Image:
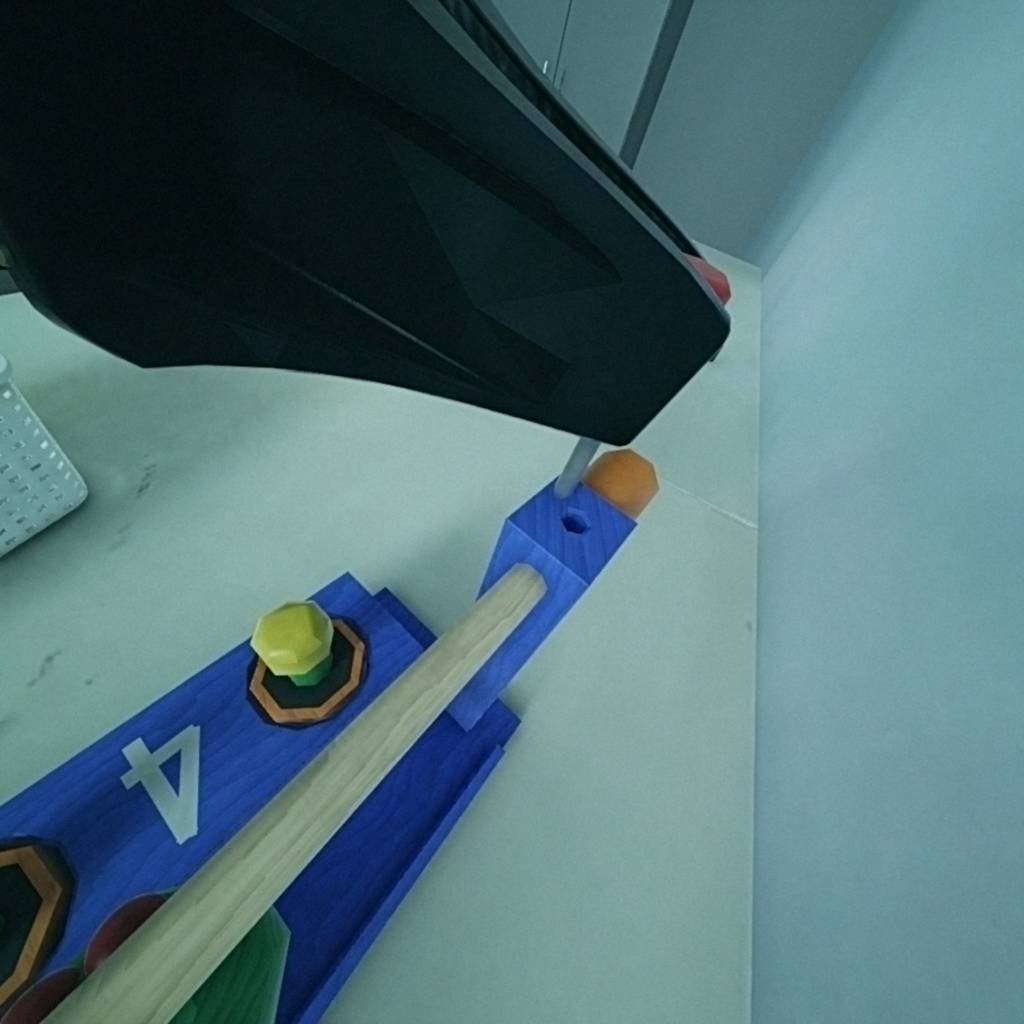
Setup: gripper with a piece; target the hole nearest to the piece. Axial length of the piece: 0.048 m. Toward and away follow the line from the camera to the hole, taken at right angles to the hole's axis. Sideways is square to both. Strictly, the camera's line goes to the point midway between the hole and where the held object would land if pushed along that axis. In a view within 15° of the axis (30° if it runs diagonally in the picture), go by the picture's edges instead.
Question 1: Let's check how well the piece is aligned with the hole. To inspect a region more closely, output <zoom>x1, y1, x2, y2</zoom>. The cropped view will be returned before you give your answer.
<zoom>490, 410, 640, 560</zoom>
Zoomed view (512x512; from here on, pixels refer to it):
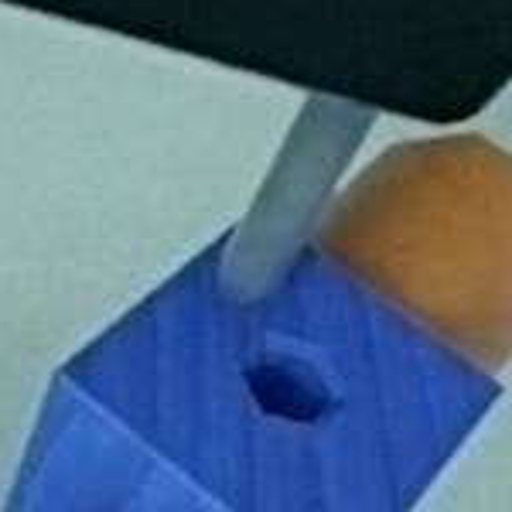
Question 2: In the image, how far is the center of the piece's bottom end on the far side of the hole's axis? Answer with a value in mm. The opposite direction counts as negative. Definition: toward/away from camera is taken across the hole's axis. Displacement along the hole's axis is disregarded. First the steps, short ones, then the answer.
Bottom at (234, 298), hole at (292, 379)
Gap along the axis ≈ 1.1 mm
Pushed straight in, it lands at (229, 309)
Its miss has a component of 31.8 px farther from the camera
Scale that way ≈ 10.63 px/mm
Offset = 31.8 / 10.63 = 3.0 mm
Final answer: 3.0
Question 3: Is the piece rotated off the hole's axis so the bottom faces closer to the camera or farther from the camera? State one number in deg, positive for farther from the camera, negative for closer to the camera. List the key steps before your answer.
If it were straight, the piece would be seen about 47° from end-on
It's seen about 47° from end-on
Its back end leans 47 - 47 = 0°
Final answer: 0
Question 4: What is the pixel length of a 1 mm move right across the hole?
15.5
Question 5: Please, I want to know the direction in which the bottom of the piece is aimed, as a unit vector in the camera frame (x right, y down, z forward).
[-0.26, 0.61, 0.75]
